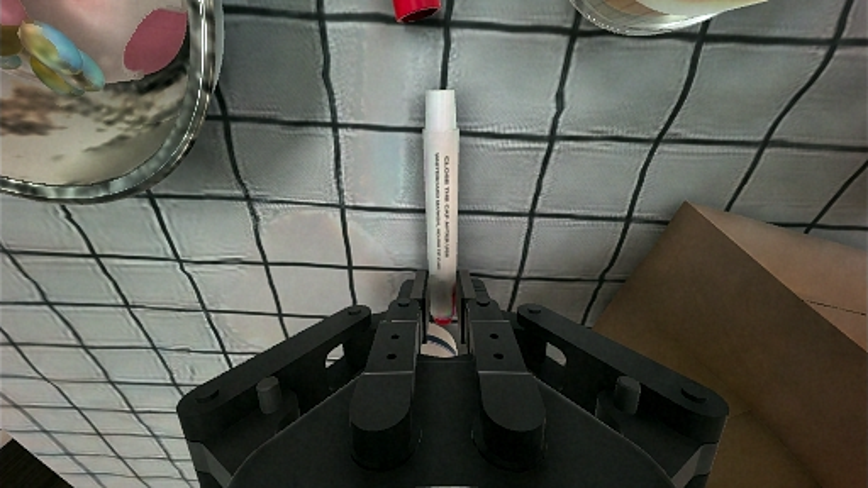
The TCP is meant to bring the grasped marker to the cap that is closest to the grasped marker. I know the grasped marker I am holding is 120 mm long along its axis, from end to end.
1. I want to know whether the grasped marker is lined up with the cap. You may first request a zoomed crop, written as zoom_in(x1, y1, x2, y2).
zoom_in(330, 0, 570, 240)
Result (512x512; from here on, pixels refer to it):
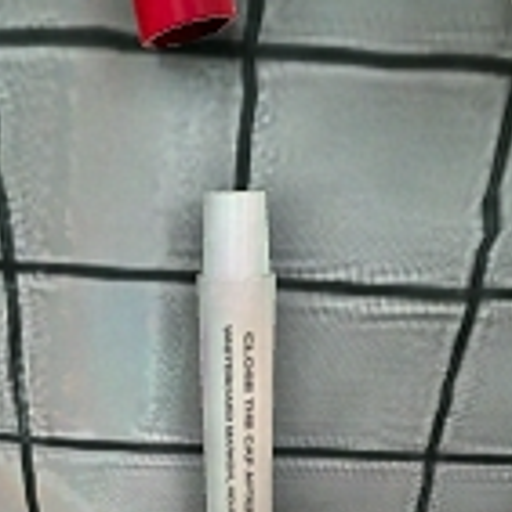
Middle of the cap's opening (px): (189, 32)
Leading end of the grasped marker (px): (235, 191)
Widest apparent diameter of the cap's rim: 83 px
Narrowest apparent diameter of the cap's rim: 17 px
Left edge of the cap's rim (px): (149, 44)
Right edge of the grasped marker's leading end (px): (265, 190)
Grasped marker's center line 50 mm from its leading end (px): (238, 446)
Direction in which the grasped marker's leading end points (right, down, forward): [-0.02, -0.87, -0.49]
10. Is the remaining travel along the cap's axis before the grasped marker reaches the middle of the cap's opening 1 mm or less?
No
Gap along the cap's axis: 24.3 mm
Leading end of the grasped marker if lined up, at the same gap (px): (223, 194)
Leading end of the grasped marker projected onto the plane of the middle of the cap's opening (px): (202, 28)
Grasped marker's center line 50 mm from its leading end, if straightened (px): (285, 440)
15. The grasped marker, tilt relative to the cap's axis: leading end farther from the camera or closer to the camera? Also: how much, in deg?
0°
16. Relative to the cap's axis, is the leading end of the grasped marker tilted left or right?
Right
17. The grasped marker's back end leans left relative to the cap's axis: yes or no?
Yes
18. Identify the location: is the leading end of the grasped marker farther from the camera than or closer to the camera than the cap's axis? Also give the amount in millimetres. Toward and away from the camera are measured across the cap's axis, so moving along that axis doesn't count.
Hard to tell from this view: somewhere between 7.0 mm closer and 6.0 mm farther. I'd look again from closer, or from another side.
